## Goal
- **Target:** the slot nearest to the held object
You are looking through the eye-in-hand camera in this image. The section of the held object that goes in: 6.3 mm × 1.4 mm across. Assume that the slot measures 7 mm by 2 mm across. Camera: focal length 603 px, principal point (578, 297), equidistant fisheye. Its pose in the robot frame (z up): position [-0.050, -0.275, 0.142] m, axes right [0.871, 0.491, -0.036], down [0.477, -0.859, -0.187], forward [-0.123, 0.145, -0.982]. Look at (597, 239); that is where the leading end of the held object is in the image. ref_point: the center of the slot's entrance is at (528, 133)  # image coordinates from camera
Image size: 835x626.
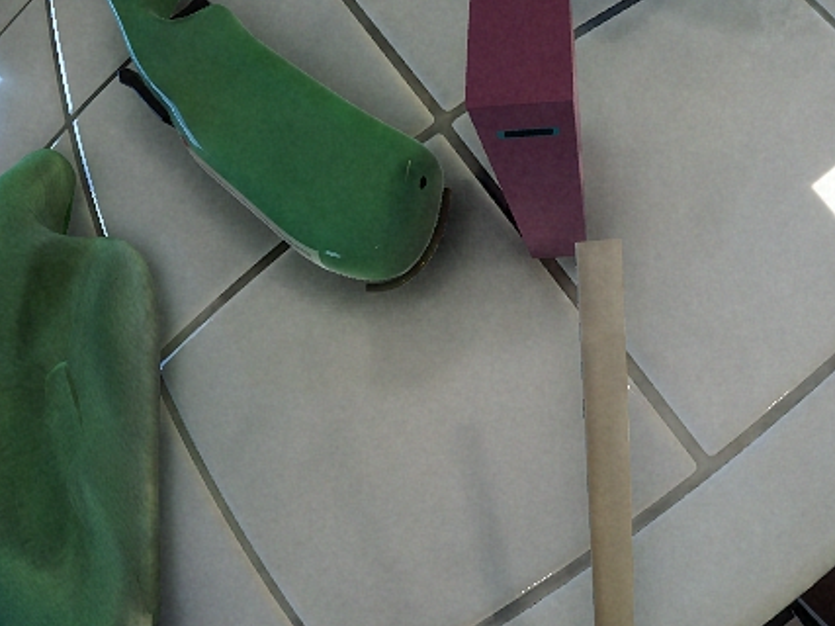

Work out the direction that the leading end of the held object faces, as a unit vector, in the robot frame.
[-0.51, 0.82, 0.27]
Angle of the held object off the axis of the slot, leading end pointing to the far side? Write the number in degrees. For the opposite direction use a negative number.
-16
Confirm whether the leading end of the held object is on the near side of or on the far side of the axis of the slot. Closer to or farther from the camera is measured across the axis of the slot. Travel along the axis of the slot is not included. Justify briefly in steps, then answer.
Leading end at (597, 239), slot at (528, 133)
Gap along the axis ≈ 14.5 mm
Pushed straight in, it lands at (592, 143)
Its miss has a component of 13.0 px to the far side
Scale that way ≈ 3.1 px/mm
Offset = 13.0 / 3.1 = 4.2 mm
Answer: Far side
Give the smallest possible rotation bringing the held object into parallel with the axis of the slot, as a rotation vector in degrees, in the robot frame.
[-13, -8, 0]
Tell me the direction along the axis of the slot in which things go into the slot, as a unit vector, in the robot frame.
[-0.53, 0.85, 0.00]
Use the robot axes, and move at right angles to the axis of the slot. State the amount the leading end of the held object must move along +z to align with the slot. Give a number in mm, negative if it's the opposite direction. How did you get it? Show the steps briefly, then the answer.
Move right ≈ -8.9 mm, along [0.85, 0.53, -0.05]
Move to the far side ≈ -4.2 mm, along [-0.04, -0.02, -1.00]
z: -8.9 × -0.05 + -4.2 × -1.0 = 4.6 mm
Answer: 4.6
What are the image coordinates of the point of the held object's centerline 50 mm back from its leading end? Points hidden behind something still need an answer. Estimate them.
(611, 571)
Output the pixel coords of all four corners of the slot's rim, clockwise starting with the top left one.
(501, 131), (553, 128), (554, 134), (504, 138)
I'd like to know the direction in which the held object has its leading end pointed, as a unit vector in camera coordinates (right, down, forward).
[-0.05, -1.00, -0.08]
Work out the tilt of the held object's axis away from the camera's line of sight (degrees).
89 deg
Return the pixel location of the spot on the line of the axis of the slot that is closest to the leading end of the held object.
(530, 233)
